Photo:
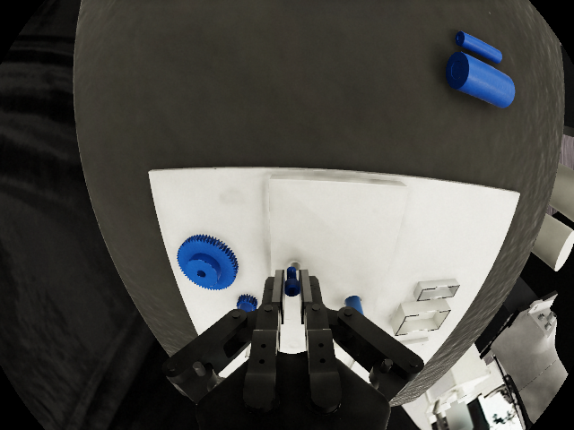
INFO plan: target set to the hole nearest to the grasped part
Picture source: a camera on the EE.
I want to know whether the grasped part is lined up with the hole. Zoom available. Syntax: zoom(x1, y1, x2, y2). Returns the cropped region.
zoom(220, 220, 320, 320)
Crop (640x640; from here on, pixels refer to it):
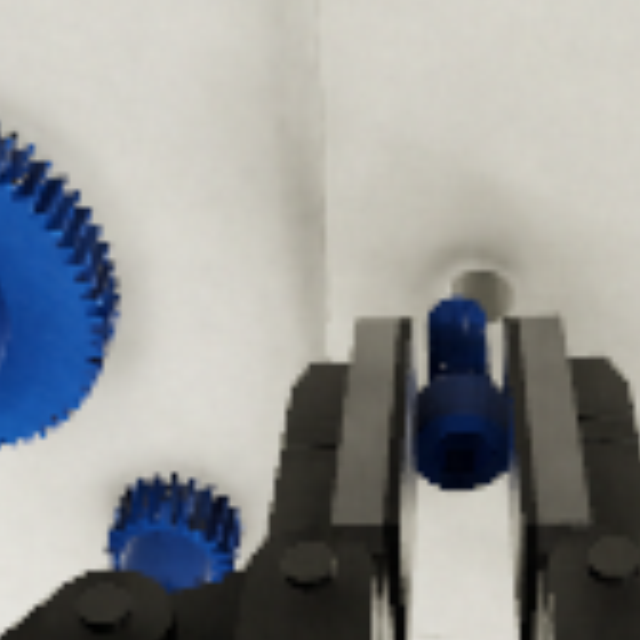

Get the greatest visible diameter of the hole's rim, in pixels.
68

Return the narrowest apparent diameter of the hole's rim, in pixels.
53

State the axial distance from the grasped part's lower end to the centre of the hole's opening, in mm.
4.3

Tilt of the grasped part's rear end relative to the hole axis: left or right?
right

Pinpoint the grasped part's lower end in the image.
[456, 320]

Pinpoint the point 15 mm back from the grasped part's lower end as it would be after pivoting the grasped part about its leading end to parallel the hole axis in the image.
[449, 397]

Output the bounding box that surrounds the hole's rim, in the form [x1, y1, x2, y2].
[445, 272, 513, 325]

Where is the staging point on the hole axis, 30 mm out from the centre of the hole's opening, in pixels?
[469, 459]

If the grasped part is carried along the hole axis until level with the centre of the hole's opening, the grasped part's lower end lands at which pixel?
[457, 299]

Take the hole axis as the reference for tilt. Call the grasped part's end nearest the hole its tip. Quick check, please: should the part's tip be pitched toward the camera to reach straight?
Yes

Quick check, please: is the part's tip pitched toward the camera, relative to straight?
No

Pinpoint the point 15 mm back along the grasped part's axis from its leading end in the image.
[459, 391]

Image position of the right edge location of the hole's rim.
[513, 301]

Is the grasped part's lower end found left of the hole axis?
yes

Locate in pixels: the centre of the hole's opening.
[479, 299]

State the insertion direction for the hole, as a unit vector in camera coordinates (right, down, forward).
[0.07, -0.43, 0.90]
